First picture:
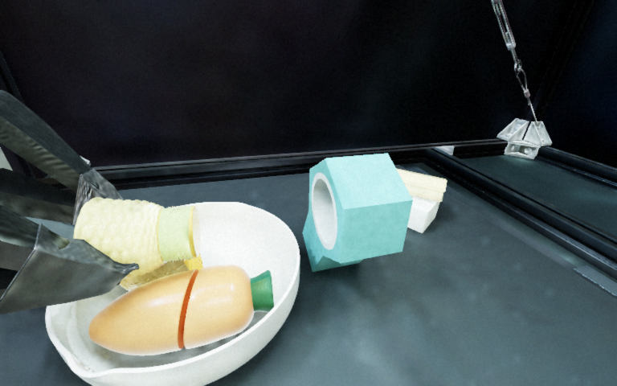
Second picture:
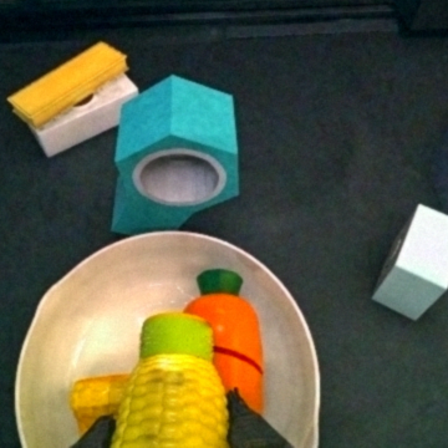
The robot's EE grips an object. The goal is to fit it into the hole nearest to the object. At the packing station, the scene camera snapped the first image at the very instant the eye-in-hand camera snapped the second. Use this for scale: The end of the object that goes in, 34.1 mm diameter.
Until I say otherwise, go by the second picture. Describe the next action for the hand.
Move the object 2 mm closer to the camera. Then slide it straight in.
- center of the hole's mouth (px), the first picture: (322, 210)
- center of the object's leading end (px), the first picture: (196, 231)
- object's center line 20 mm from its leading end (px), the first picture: (150, 236)
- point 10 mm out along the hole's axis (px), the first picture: (304, 213)
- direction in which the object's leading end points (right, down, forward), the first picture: [0.96, -0.07, 0.26]
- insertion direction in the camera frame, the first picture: [0.96, -0.11, 0.26]
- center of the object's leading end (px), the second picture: (177, 325)
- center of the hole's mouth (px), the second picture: (179, 179)
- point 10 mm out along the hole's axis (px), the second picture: (179, 198)
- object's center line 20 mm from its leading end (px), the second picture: (175, 385)
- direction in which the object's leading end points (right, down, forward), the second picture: [0.03, -0.78, 0.63]
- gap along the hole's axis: 64 mm
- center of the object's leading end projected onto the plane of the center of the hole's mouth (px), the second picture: (178, 183)
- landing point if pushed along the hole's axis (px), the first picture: (322, 214)

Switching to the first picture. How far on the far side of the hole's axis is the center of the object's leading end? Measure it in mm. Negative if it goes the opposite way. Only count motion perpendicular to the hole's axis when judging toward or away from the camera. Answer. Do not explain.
2
